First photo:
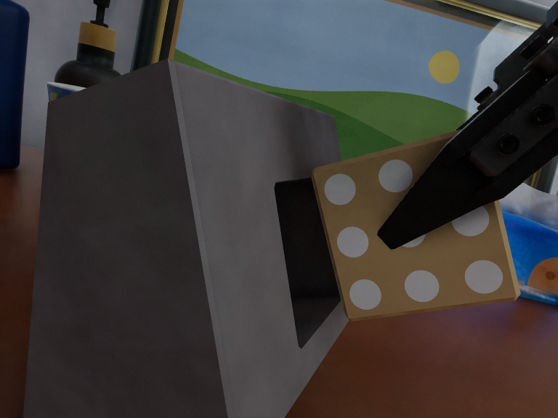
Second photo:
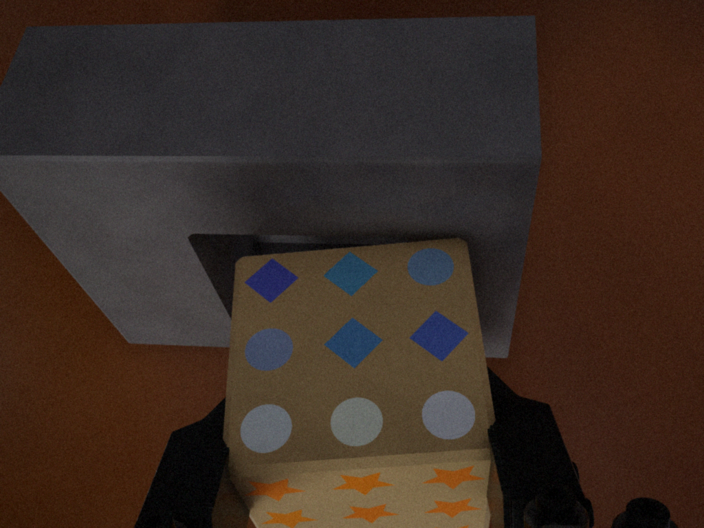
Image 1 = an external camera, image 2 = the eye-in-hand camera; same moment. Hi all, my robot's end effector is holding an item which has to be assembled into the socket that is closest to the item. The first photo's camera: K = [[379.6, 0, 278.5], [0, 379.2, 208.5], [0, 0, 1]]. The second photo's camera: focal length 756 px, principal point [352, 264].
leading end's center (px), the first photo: [338, 234]
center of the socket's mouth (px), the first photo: [315, 249]
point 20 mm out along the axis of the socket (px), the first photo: [368, 245]
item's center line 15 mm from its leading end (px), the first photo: [376, 227]
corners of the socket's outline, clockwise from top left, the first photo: [273, 182], [327, 175], [344, 295], [299, 351]
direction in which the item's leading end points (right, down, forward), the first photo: [-0.92, 0.22, 0.31]
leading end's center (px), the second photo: [359, 306]
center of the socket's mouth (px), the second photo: [312, 291]
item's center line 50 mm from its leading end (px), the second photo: [369, 498]
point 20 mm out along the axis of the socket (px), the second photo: [303, 360]
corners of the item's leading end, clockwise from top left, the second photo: [235, 252], [465, 232], [461, 349], [275, 364]
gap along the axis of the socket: 5.5 mm
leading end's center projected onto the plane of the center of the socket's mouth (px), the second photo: [361, 287]
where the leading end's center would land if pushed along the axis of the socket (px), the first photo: [325, 235]
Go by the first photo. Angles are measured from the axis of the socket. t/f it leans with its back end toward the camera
false
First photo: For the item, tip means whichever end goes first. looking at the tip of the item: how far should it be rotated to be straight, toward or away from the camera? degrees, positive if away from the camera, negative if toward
+7°
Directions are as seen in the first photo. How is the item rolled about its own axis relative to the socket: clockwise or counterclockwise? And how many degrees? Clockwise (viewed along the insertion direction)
0°
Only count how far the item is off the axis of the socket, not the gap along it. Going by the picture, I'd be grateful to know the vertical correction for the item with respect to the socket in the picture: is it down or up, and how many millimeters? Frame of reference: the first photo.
Down, 5.0 mm
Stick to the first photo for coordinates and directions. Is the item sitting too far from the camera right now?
Yes
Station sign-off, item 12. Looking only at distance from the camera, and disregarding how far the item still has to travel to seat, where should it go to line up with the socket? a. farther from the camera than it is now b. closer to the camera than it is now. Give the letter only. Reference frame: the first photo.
b
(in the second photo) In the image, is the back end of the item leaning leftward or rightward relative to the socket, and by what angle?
Rightward, 7°
